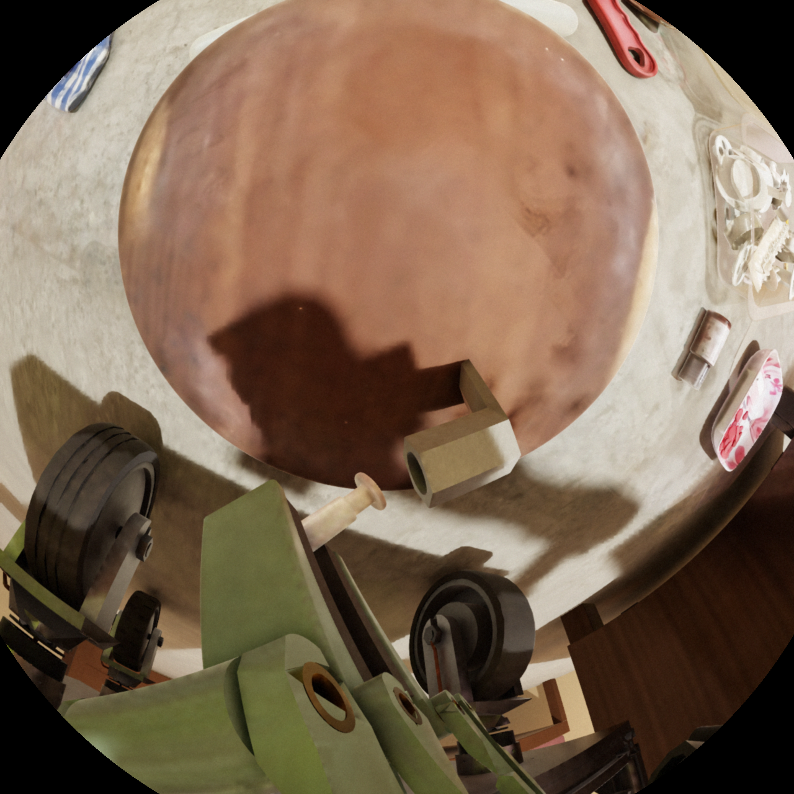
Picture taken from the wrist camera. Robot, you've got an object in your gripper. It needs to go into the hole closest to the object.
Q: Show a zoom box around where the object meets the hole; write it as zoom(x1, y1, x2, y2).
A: zoom(240, 390, 430, 580)
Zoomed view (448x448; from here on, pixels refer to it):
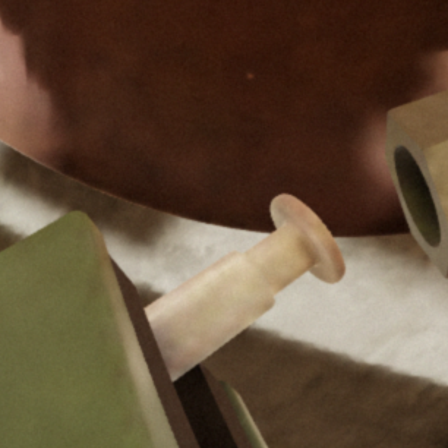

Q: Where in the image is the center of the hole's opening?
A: [416, 196]

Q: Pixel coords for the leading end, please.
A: [314, 234]

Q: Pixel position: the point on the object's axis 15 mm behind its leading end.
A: [222, 300]

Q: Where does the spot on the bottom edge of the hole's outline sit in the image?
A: [436, 248]

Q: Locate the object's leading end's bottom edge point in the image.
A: [344, 276]

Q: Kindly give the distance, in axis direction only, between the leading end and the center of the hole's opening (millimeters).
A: 15.0 mm

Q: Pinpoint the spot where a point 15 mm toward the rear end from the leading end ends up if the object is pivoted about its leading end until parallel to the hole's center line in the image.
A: [204, 270]

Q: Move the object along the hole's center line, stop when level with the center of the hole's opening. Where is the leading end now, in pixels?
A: [420, 195]

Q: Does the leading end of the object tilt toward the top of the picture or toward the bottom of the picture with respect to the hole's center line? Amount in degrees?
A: Up, 16°

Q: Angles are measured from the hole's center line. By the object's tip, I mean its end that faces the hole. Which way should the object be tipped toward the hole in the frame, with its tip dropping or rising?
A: dropping

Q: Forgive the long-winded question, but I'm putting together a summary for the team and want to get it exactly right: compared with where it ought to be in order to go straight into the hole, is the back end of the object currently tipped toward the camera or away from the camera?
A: Toward

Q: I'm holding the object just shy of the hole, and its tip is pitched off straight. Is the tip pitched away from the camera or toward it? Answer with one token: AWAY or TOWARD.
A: AWAY

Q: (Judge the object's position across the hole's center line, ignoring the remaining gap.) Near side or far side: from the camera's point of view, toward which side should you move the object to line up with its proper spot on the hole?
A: Far side

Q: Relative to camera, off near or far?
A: Near
